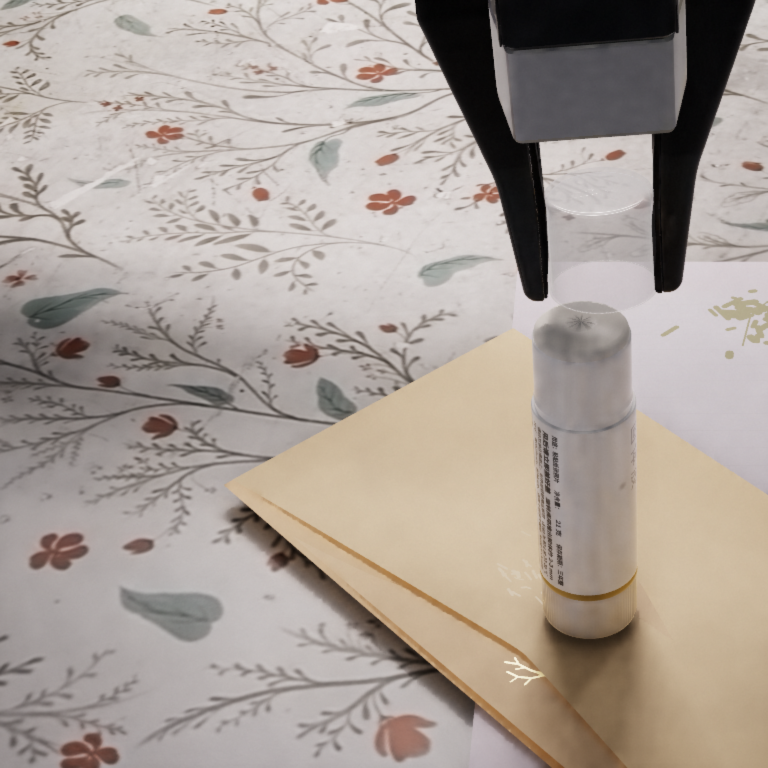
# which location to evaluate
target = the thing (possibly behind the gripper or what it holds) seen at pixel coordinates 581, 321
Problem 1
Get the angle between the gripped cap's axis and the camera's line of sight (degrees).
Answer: 61 degrees
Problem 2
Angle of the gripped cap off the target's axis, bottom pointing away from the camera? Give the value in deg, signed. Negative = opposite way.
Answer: -5
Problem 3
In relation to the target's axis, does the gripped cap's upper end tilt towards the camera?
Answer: no
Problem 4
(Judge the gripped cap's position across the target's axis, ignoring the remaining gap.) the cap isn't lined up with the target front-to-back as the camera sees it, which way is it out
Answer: back, away from the camera
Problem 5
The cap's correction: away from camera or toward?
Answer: Toward the camera.
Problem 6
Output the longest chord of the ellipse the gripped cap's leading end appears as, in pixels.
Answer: 111 px
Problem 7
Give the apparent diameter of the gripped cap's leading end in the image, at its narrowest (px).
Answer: 54 px
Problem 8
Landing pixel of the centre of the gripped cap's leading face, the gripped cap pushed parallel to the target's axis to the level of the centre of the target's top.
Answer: (604, 303)
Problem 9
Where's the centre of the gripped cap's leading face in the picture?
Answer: (603, 286)
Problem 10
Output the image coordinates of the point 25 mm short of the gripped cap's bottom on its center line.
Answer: (597, 191)
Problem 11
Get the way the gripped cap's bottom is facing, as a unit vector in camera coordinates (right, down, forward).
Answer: [0.11, 0.84, 0.52]
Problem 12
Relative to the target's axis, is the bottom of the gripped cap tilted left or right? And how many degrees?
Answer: right, 2 degrees
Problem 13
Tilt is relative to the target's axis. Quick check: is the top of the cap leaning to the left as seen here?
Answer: Yes.
